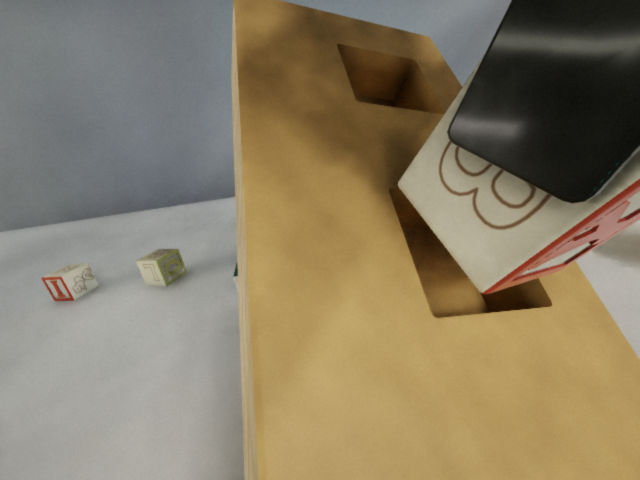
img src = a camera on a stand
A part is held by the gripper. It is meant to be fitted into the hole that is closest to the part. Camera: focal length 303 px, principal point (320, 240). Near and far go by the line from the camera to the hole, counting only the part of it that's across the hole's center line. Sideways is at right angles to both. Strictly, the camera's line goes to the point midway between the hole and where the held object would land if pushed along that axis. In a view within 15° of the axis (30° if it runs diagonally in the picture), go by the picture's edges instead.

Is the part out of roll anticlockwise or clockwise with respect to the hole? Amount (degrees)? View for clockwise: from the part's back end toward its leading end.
Anticlockwise, 12 degrees

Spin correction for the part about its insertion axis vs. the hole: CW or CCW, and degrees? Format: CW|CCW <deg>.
CW 12

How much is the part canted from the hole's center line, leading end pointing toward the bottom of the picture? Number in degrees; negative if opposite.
5

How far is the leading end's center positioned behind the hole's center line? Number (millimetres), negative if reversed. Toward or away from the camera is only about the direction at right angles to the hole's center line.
0.0

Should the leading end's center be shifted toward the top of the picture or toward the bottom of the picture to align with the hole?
Down

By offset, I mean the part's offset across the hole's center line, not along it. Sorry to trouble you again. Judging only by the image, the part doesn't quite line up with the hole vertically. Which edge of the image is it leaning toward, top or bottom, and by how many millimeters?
Top, 1.6 mm

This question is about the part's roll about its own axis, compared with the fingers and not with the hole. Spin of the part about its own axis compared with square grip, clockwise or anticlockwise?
Clockwise

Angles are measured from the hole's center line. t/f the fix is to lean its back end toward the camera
true
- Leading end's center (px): (475, 228)
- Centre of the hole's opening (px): (467, 244)
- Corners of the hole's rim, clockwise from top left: (387, 187), (490, 193), (554, 306), (433, 318)
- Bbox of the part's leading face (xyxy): [393, 184, 557, 297]
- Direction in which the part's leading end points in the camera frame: [-0.35, 0.64, 0.69]
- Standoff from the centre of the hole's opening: 4.7 mm
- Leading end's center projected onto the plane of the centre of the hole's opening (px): (462, 239)
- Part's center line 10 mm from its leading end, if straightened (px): (509, 201)
